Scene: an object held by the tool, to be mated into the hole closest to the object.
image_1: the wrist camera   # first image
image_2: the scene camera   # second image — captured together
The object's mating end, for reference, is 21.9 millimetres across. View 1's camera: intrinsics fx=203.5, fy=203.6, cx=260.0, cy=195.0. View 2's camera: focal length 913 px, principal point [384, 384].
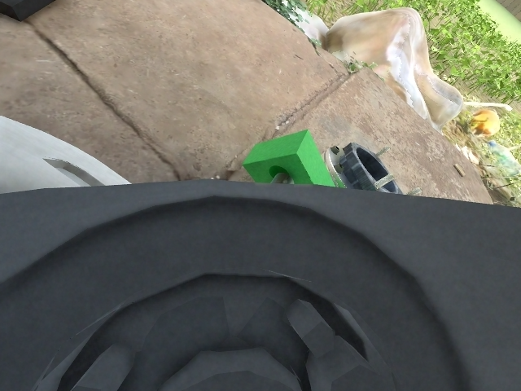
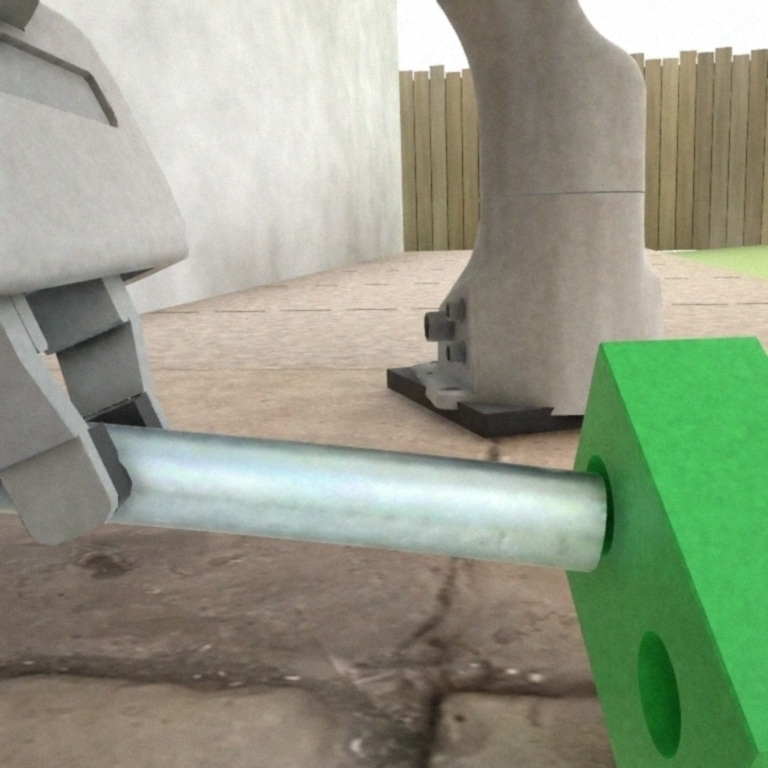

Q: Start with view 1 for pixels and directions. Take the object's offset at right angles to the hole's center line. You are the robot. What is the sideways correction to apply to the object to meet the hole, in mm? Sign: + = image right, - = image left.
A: -8 mm
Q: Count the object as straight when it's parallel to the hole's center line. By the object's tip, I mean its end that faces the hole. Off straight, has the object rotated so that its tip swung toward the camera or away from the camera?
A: Away from the camera
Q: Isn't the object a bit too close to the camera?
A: No
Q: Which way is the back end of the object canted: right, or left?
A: It's canted left.
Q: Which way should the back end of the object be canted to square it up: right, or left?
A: It should be canted right.
